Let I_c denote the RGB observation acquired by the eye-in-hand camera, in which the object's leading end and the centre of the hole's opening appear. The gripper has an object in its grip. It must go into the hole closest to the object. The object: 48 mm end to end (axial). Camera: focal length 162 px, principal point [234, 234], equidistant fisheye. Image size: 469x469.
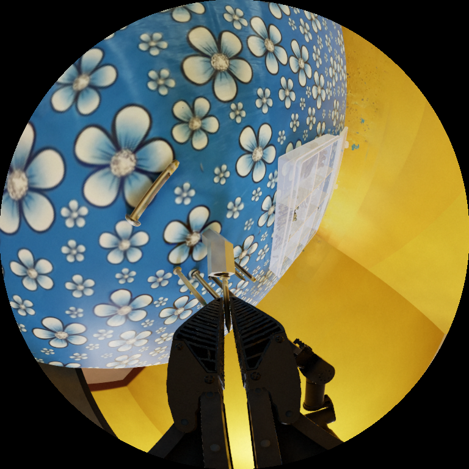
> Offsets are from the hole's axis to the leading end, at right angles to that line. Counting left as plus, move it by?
2.7 mm
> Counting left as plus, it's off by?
-2.7 mm
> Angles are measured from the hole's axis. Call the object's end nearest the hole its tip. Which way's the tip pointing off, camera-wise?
Away from the camera.
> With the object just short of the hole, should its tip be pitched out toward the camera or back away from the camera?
Out toward the camera
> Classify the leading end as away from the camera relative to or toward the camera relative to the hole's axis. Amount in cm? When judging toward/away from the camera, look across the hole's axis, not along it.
Hard to tell from this view: probably between 0.80 cm toward and 1.00 cm away. A closer look or another angle would help.
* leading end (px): [224, 275]
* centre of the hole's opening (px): [221, 274]
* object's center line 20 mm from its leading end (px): [226, 298]
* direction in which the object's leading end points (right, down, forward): [-0.09, -0.81, 0.58]
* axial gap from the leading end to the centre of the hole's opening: 0.13 cm
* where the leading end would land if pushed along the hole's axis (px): [224, 273]
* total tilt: 10 degrees
